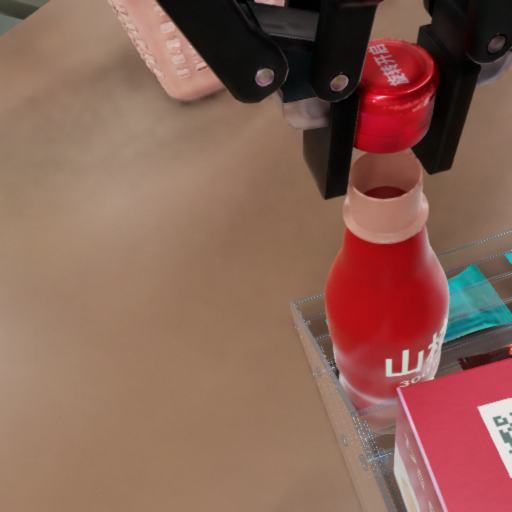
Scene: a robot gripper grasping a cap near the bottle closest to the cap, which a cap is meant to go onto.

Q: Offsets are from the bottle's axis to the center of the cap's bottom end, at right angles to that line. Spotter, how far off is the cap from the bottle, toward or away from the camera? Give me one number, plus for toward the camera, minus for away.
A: -3.9 mm

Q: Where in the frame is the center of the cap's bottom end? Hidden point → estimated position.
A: (380, 120)

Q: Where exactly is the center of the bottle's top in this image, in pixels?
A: (384, 172)

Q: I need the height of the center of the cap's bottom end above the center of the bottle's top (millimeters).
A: 17.8

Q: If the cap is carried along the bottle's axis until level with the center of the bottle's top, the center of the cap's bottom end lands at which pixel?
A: (380, 163)

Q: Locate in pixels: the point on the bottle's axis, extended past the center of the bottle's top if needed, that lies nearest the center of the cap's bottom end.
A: (384, 129)
